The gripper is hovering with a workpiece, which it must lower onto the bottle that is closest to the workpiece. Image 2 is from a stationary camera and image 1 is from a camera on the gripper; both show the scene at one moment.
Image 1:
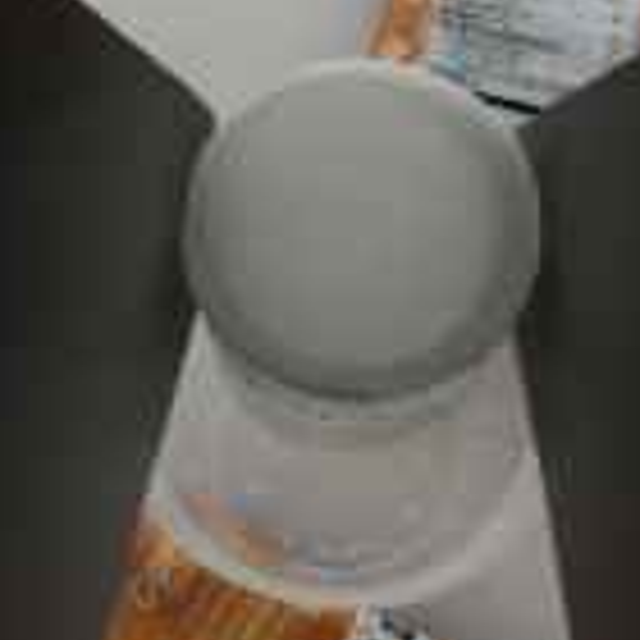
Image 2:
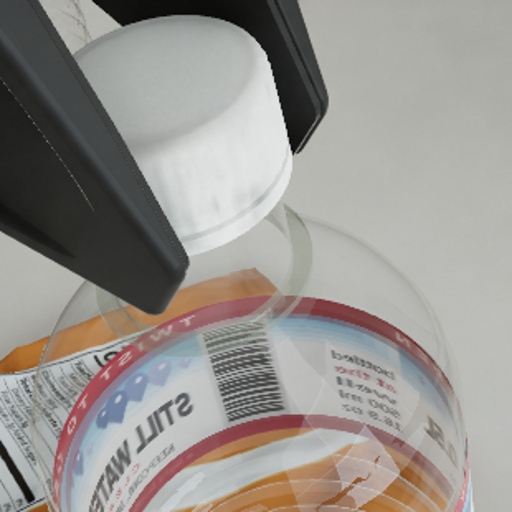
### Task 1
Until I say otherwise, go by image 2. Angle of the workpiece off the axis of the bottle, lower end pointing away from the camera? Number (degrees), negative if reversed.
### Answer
-2
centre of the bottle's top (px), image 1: (352, 308)
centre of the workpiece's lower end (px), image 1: (359, 264)
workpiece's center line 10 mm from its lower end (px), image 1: (362, 236)
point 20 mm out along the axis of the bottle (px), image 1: (359, 258)
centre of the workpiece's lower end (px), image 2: (178, 177)
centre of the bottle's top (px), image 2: (200, 262)
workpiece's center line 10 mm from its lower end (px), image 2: (158, 114)
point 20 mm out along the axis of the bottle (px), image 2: (167, 149)
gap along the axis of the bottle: 15.7 mm
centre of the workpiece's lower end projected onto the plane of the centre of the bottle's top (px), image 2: (203, 264)
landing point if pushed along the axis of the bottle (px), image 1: (353, 303)
